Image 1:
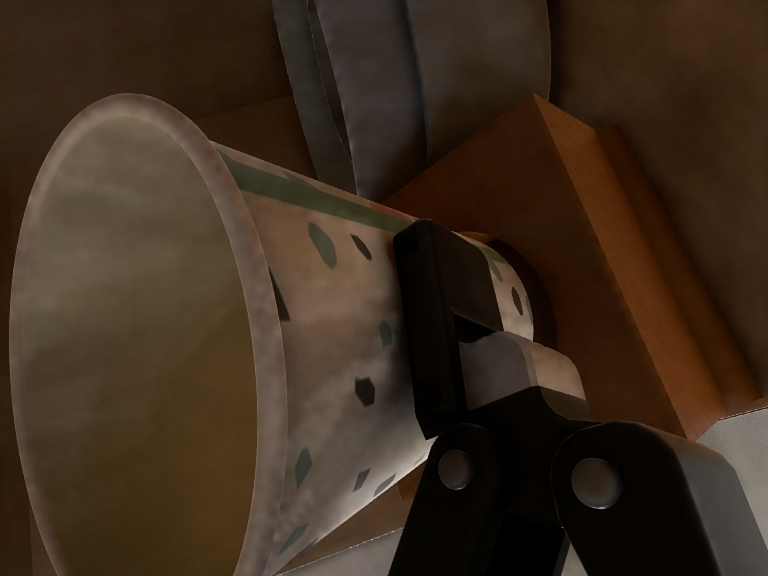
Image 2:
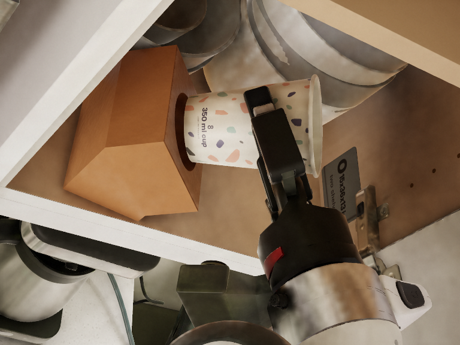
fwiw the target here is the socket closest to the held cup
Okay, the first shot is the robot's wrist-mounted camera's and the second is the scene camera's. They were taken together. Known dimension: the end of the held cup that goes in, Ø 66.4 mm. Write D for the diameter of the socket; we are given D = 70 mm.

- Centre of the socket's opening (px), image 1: (458, 335)
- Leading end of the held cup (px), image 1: (448, 325)
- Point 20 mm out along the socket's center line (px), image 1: (421, 339)
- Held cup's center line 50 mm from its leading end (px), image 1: (348, 339)
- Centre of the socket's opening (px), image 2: (186, 132)
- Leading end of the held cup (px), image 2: (192, 128)
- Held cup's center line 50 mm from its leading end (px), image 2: (247, 127)
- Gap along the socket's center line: 4.6 mm
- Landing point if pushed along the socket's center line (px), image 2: (187, 129)
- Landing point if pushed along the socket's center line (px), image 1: (456, 325)

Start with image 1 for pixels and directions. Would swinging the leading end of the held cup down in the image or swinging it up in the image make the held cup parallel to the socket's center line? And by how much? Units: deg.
Down, 2 deg

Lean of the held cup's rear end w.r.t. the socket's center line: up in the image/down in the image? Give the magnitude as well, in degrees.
Down, 2 deg

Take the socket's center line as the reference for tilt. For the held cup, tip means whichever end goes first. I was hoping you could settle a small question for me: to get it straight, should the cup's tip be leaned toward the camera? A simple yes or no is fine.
Yes

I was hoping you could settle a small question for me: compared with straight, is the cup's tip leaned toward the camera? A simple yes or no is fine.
No
